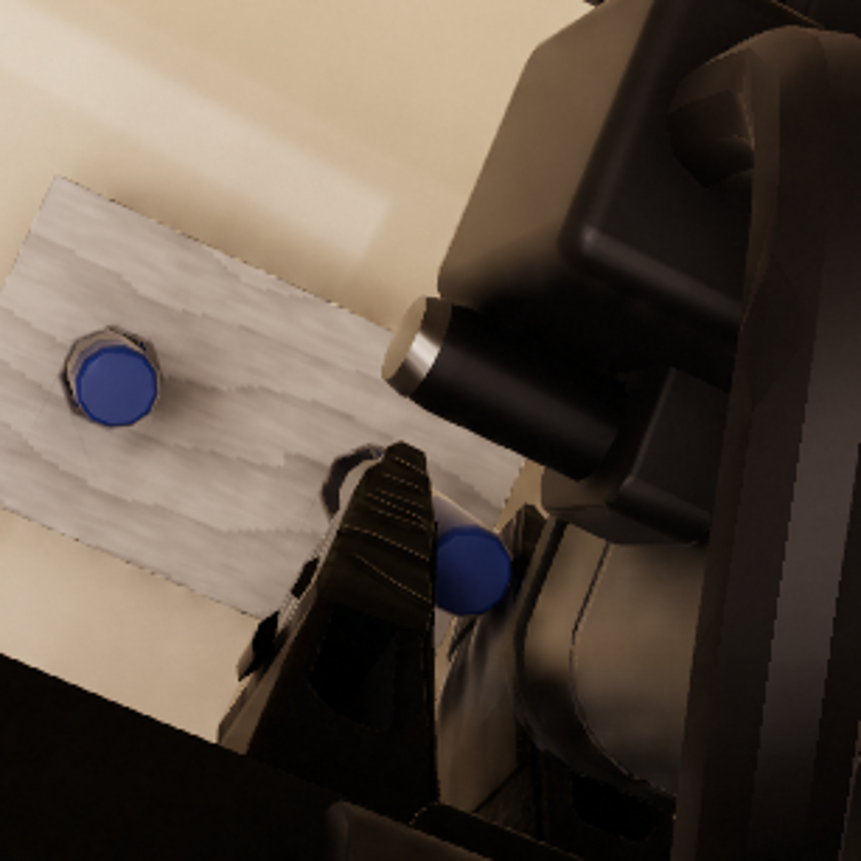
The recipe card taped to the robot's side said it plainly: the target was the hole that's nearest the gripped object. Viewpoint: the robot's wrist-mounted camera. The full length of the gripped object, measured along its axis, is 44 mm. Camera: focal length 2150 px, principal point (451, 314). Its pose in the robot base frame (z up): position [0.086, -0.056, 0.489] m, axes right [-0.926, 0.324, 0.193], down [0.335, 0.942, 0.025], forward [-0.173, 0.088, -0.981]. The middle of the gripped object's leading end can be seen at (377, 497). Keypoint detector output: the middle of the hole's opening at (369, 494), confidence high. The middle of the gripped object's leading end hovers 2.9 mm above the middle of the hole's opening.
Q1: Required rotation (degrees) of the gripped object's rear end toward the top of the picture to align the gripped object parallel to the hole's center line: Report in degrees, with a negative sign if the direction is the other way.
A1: 3.0

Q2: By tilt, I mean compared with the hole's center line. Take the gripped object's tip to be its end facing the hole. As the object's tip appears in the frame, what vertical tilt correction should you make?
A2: Tip tilted down

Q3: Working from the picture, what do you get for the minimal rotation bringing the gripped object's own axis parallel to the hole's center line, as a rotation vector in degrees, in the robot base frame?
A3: [4, 1, 0]

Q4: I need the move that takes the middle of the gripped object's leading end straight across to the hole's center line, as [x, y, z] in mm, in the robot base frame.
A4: [0.4, -0.1, 0.0]

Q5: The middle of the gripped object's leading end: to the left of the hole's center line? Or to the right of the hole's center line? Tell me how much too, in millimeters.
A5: Right, 0.4 mm

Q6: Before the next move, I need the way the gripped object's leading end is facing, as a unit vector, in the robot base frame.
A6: [0.02, -0.06, -1.00]

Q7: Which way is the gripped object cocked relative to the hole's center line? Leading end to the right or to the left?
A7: Left

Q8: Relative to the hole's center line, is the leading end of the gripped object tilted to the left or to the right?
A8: Left

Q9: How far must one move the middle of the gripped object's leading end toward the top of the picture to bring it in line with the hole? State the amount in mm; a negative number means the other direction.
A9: 0.0
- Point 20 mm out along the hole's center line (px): (399, 515)
